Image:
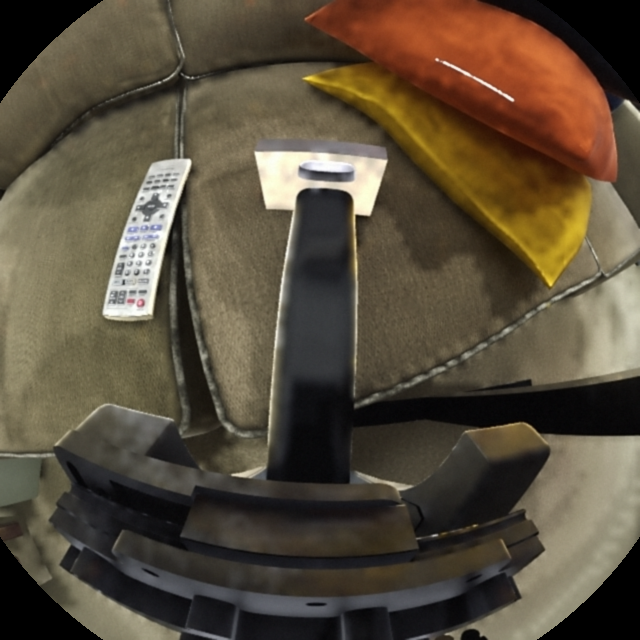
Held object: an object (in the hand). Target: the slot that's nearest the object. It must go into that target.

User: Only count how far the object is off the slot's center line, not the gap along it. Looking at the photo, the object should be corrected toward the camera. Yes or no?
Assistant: Yes

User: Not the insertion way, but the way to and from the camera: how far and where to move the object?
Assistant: 7.4 mm closer to the camera

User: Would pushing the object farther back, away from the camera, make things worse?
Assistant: Yes
